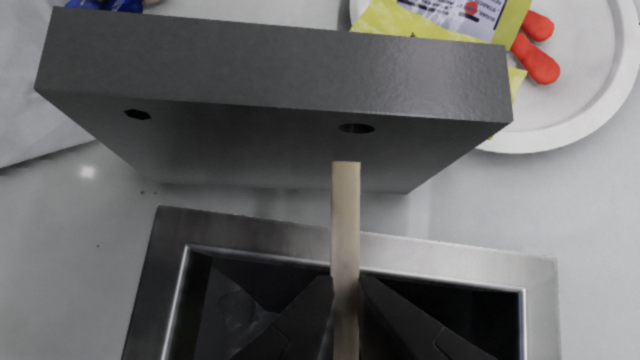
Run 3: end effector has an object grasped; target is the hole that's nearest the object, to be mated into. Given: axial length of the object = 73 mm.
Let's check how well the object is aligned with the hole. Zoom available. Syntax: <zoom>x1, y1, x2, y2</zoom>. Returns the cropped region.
<zoom>260, 80, 450, 270</zoom>
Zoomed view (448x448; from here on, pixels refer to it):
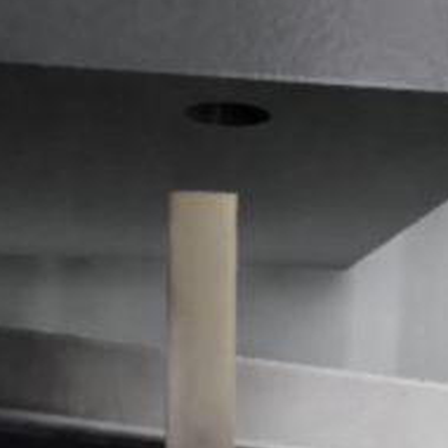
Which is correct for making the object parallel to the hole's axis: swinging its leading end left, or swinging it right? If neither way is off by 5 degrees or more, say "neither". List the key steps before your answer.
Leading end at (202, 193)
20 mm back along its center line: (200, 361)
If it were straight, that would be at (201, 360)
The difference has a component of 0.7 px left
At about 8.6 px/mm, that's 0.7 / 8.6 = 0.1 mm
Its tail end leans asin(0.1 / 20) = 0° that way
Answer: neither
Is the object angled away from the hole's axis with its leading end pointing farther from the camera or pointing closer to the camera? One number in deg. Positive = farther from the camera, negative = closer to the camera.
-14
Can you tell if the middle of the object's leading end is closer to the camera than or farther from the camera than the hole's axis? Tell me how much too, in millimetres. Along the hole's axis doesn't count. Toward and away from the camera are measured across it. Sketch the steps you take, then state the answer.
Leading end at (202, 193), hole at (227, 114)
Gap along the axis ≈ 9.0 mm
Pushed straight in, it lands at (203, 123)
Its miss has a component of 8.5 px farther from the camera
Scale that way ≈ 3.18 px/mm
Offset = 8.5 / 3.18 = 2.7 mm
Answer: Farther, 2.7 mm
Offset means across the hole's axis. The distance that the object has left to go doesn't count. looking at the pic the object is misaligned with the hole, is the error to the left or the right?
to the left
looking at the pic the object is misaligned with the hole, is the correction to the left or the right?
to the right
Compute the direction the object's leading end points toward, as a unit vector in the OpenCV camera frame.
[0.01, -1.00, 0.02]
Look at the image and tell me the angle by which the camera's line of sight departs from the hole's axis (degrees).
67 degrees
